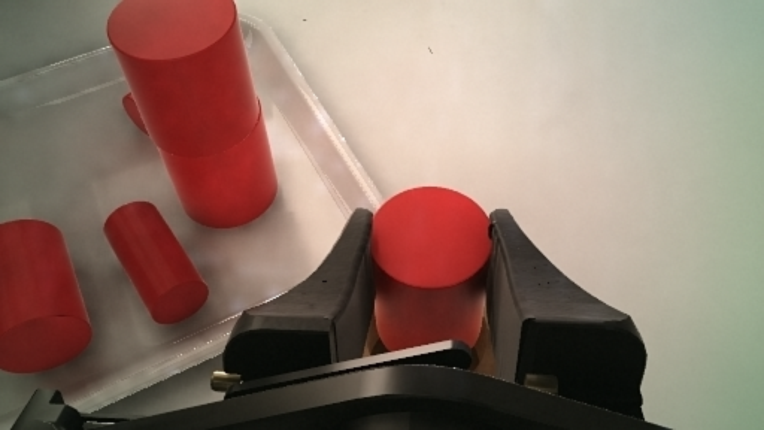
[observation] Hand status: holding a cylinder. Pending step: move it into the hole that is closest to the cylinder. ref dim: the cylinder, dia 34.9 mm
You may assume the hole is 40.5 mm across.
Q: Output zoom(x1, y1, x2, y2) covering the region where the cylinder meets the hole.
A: zoom(290, 180, 540, 430)
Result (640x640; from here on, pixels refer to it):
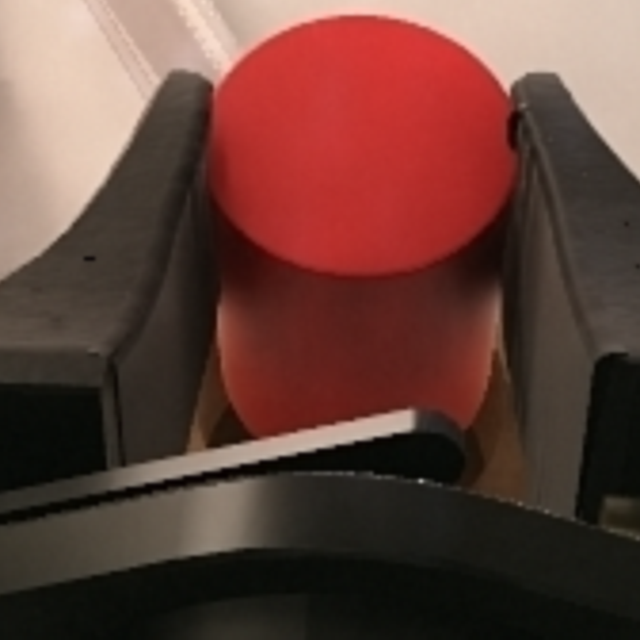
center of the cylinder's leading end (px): (355,355)
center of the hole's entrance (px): (349,387)
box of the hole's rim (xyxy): [194, 253, 506, 535]
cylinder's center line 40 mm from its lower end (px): (358,184)
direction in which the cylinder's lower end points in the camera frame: [0.04, 0.60, 0.80]
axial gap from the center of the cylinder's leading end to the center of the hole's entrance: 2.0 mm
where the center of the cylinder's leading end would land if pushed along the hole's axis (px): (354,362)

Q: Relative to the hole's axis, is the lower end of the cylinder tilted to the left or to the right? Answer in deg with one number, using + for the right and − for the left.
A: 1.1

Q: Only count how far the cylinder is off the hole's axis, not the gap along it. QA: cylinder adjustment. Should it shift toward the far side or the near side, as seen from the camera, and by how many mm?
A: Near side, 3.6 mm

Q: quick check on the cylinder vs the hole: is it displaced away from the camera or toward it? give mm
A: away from the camera, 3.6 mm
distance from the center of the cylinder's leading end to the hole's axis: 3.7 mm
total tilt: 1.1°
